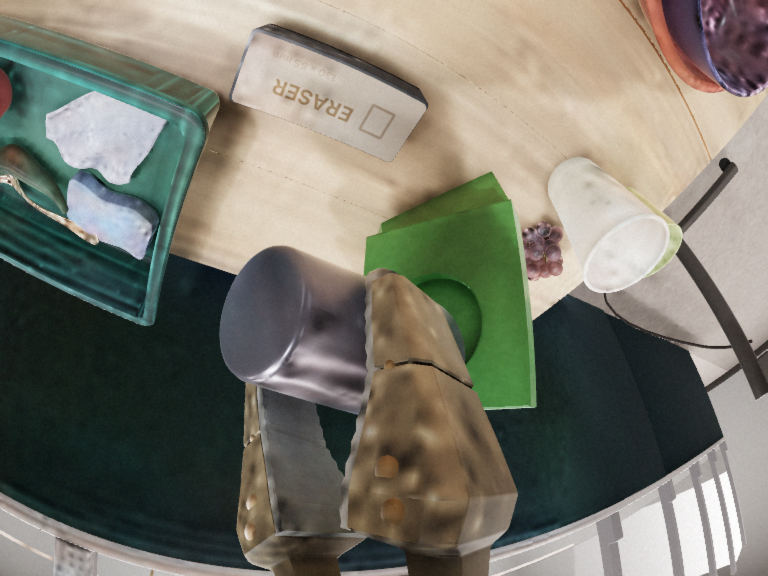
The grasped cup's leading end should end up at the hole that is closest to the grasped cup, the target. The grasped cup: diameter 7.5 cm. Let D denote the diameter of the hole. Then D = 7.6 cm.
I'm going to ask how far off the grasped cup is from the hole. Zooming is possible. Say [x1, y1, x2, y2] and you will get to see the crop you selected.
[170, 180, 520, 530]
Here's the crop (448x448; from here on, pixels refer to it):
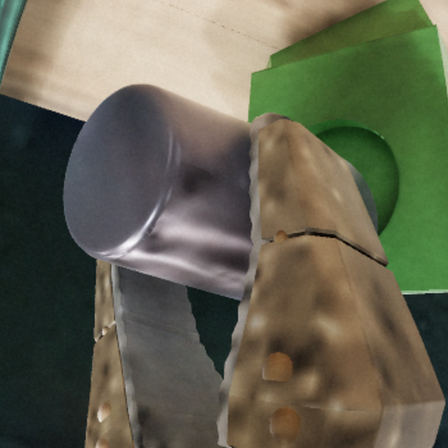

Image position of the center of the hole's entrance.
(328, 188)

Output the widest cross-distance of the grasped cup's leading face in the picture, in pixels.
166 px

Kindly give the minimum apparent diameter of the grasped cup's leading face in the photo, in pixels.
144 px

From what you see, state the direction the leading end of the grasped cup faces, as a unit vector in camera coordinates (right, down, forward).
[0.53, 0.32, 0.78]

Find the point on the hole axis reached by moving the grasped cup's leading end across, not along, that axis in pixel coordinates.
(302, 173)

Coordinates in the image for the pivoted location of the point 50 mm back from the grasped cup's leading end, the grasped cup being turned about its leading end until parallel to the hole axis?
(228, 207)

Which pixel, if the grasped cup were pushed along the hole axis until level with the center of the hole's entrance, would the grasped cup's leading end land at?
(325, 238)

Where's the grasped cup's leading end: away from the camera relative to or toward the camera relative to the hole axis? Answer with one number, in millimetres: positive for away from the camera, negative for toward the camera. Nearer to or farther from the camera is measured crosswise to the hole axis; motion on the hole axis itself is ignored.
-10.0

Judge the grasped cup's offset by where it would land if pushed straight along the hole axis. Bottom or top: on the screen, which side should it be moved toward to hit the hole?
top

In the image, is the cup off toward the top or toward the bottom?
Bottom
